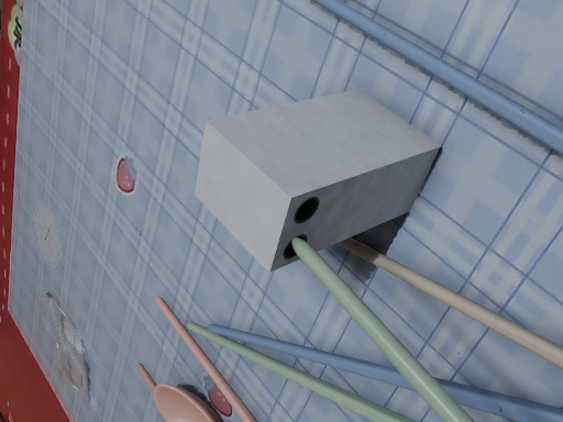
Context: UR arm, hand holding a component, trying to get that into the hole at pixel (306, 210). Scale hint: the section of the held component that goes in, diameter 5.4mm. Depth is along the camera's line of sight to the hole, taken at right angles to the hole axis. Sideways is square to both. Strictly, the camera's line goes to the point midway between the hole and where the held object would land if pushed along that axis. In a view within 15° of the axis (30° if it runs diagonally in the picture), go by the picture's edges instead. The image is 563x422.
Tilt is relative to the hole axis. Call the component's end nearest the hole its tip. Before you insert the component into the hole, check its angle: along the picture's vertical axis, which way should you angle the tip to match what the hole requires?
Down
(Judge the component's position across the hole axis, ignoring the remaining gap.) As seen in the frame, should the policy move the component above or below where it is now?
Above
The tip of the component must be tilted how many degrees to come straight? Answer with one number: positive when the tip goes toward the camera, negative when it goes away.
-3°
